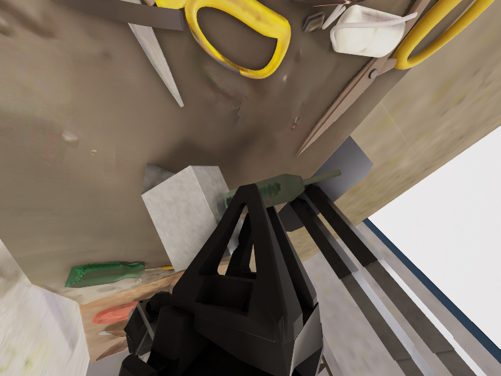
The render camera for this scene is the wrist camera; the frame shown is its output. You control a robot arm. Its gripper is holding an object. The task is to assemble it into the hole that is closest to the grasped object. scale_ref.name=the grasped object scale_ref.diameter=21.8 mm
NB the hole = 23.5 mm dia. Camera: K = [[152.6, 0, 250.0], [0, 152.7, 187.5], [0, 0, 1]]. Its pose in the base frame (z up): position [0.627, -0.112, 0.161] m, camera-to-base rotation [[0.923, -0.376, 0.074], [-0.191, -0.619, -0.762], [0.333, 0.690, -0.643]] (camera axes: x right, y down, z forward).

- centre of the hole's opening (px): (226, 209)
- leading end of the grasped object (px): (231, 203)
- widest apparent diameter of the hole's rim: 28 px
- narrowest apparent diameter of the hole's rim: 15 px
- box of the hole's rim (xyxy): [216, 196, 234, 223]
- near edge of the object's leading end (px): (225, 206)
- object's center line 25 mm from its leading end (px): (258, 195)
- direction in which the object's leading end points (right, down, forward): [-0.87, 0.28, 0.41]
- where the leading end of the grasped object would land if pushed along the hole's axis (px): (226, 205)

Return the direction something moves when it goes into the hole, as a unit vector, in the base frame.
[-0.91, -0.34, -0.23]

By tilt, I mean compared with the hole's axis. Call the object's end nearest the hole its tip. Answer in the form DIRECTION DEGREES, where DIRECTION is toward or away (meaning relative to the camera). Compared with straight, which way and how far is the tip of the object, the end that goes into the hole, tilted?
away 5

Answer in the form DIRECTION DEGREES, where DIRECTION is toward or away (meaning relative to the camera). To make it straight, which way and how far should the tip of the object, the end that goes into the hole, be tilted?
toward 5

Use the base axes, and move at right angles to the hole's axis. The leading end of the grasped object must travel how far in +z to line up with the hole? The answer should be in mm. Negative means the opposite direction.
+4.1

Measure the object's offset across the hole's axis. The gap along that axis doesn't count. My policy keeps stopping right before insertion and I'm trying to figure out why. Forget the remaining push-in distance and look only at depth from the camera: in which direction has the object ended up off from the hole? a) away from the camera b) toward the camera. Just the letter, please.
a

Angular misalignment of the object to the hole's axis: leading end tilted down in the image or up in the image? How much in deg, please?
6° up

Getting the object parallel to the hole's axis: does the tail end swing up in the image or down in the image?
up

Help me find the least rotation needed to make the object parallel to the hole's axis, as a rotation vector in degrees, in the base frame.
[-3, 7, 0]
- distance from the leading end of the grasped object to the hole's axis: 4.4 mm
